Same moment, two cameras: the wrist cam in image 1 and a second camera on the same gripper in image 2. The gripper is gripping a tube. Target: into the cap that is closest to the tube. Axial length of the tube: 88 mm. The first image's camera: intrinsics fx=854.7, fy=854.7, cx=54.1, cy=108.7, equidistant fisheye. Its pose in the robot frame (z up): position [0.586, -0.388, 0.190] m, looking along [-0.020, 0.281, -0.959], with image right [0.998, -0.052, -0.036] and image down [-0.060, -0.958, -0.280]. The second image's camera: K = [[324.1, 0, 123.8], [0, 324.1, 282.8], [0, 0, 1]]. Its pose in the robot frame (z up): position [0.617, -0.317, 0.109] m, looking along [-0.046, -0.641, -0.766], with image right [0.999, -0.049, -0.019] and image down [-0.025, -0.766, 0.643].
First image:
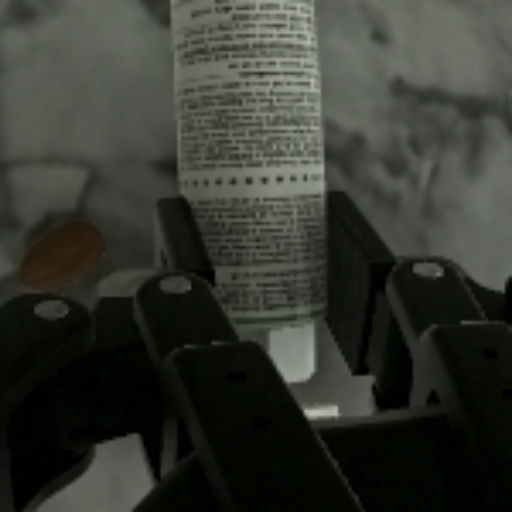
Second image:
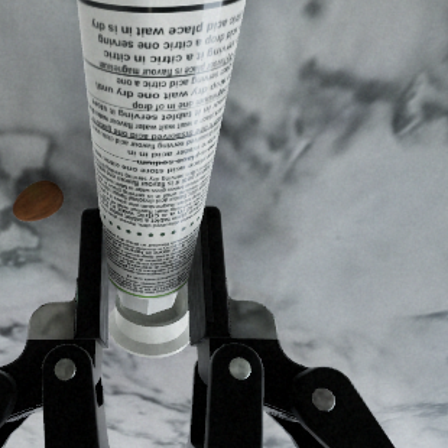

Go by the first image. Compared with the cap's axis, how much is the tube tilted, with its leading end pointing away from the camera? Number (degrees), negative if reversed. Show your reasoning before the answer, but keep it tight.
If it were straight, the tube would be seen about 90° from end-on
It's seen about 77° from end-on
Its back end leans 90 - 77 = 13° towards the camera, so its leading end points away from the camera
=> 13

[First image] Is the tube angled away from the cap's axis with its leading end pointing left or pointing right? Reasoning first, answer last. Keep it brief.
Leading end at (257, 374)
50 mm back along its center line: (250, 124)
If it were straight, that would be at (239, 134)
The difference has a component of 11.6 px right
At about 4.86 px/mm, that's 11.6 / 4.86 = 2.4 mm
Its back end leans asin(2.4 / 50) = 3° that way, so its leading end points left
=> left

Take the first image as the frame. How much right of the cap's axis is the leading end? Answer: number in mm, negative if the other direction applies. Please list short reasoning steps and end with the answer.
Leading end at (257, 374), cap at (267, 410)
Gap along the axis ≈ 7.7 mm
Pushed straight in, it lands at (259, 412)
Its miss has a component of 8.2 px left
Scale that way ≈ 4.97 px/mm
Offset = 8.2 / 4.97 = 1.6 mm
=> -1.6

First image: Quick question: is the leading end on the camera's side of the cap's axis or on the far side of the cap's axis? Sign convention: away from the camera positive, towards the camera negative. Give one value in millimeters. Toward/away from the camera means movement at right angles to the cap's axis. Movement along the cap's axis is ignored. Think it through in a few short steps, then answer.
The first image: leading end at (257, 374), cap at (267, 410)
The second image: leading end at (147, 288), cap at (152, 300)
Let g be the gap along the axis, d the offset away from the first image's camera, and s the offset to the right in the first image
s ≈ -1.6 mm
In the first image it looks 7.6 mm out along the axis: 1.0 g + 0.04 d = 7.6
In the second image it looks 4.5 mm out along the axis: 0.76 g + 0.65 d - 0.08 s = 4.5
Solving: g = 7.7 mm, d = -2.3 mm
=> -2.3

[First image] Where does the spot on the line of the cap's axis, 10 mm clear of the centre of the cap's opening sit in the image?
(264, 362)

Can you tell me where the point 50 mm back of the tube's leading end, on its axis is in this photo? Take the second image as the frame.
(152, 162)

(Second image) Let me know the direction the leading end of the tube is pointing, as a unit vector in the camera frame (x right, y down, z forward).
[0.03, 0.63, 0.78]

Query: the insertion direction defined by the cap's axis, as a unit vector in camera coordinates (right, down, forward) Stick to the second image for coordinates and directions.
[0.03, 0.79, 0.61]

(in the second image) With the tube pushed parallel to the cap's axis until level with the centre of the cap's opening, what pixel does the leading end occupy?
(146, 303)

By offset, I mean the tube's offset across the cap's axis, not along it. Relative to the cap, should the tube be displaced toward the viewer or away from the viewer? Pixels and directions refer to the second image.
Away from the viewer

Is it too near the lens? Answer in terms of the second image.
Yes

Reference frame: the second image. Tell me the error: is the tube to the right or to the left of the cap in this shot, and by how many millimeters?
To the left, 1.9 millimeters
